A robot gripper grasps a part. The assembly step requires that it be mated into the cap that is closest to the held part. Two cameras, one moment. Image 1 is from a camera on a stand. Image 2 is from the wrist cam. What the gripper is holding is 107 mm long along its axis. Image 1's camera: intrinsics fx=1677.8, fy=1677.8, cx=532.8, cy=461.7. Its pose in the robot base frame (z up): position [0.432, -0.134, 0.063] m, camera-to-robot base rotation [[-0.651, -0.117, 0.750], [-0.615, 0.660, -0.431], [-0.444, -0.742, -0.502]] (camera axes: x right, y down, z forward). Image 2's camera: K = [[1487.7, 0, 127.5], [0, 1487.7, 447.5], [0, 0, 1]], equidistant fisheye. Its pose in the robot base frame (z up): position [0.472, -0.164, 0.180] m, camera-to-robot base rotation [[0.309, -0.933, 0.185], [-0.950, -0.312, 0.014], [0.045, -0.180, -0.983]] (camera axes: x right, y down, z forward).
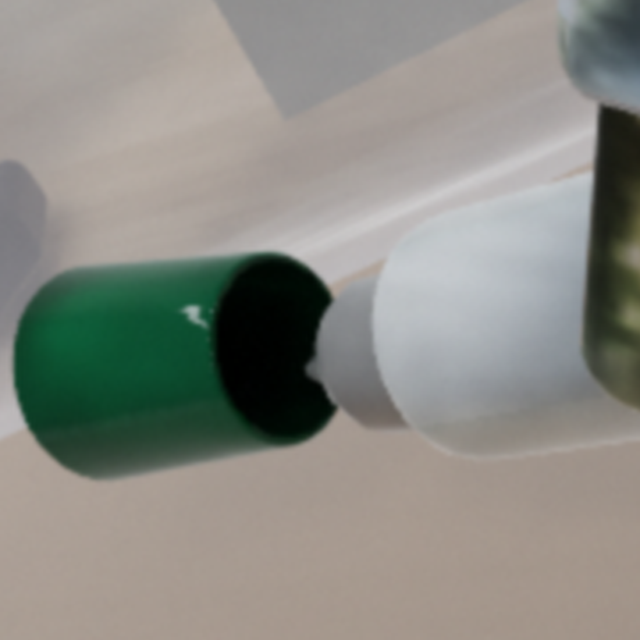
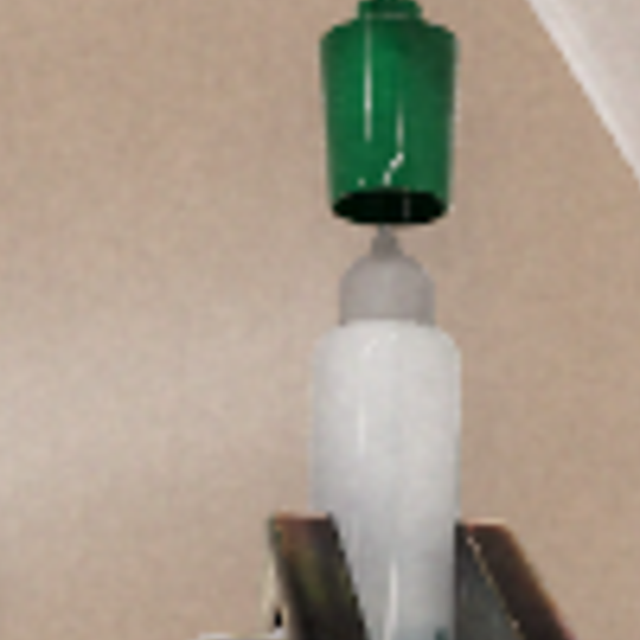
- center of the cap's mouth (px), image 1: [282, 348]
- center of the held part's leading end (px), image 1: [310, 370]
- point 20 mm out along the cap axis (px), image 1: [485, 321]
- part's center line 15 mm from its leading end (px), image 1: [451, 340]
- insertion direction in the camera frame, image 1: [-0.79, 0.05, 0.61]
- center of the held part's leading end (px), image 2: [385, 224]
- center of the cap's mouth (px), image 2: [389, 208]
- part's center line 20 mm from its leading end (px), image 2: [385, 381]
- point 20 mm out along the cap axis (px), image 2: [388, 369]
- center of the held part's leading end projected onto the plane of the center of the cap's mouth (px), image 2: [386, 214]
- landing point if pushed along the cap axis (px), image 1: [297, 371]
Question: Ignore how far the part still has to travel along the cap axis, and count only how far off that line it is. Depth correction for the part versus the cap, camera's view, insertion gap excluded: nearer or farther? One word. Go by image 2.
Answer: nearer
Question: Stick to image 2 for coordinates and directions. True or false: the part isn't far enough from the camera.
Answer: False
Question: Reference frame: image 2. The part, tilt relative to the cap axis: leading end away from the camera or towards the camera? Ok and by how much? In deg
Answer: 4° away
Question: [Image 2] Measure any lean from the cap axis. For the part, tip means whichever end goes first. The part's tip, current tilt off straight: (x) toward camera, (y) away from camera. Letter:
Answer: y
